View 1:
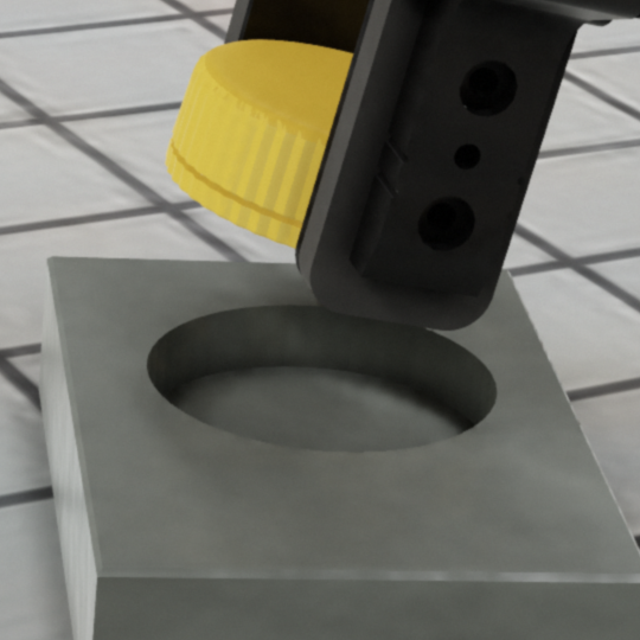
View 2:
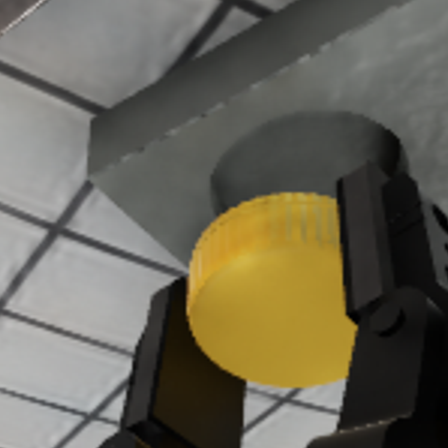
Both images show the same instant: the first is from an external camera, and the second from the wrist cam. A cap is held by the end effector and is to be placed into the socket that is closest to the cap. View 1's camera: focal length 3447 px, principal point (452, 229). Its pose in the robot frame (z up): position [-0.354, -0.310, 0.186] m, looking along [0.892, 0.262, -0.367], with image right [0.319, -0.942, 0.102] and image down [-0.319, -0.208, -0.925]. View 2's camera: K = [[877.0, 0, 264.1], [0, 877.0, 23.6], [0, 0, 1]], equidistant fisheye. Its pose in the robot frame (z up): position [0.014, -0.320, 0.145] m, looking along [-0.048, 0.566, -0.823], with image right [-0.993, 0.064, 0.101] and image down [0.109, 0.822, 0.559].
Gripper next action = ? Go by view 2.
Tilt the cap's tail end 6° right and 9° to the far side, pivoting on its leading end. Move the cap 6 mm right and 3 mm to the near side. Then guide it straight in.
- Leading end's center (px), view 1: (327, 203)
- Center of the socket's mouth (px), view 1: (322, 375)
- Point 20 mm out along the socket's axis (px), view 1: (337, 219)
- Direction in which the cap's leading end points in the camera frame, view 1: [-0.28, 0.91, 0.30]
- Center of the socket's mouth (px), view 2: (310, 187)
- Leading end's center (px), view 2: (294, 273)
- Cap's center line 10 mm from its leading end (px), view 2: (294, 310)
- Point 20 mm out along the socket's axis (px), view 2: (325, 261)
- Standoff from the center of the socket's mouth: 19 mm
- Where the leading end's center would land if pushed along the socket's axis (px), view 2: (282, 203)
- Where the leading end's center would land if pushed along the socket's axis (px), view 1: (313, 351)
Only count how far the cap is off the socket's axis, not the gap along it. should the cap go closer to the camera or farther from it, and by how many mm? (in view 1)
closer to the camera, 7 mm
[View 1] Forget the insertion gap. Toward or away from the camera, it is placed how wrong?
Too far away from the camera
